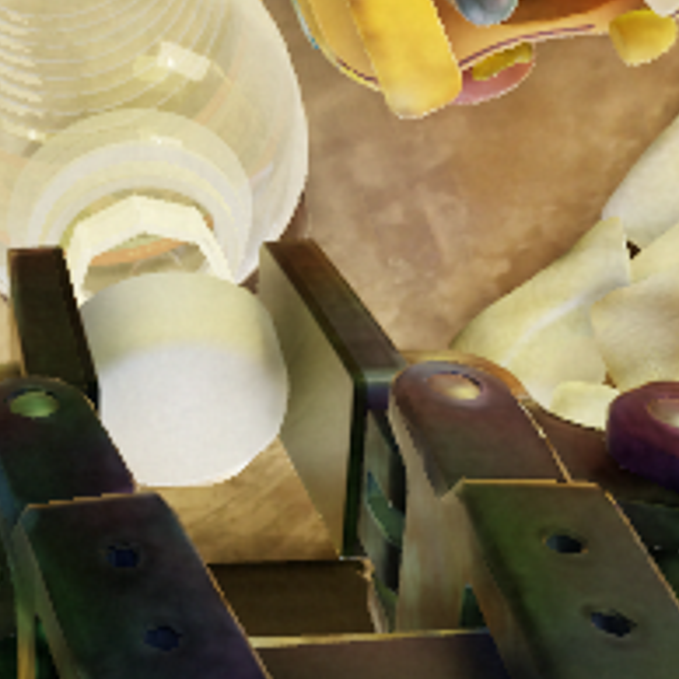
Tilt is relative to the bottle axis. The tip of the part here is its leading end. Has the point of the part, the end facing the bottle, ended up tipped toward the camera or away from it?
Toward the camera
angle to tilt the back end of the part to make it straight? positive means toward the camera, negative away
+10°
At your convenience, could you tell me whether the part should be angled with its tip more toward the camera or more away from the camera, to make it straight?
Away
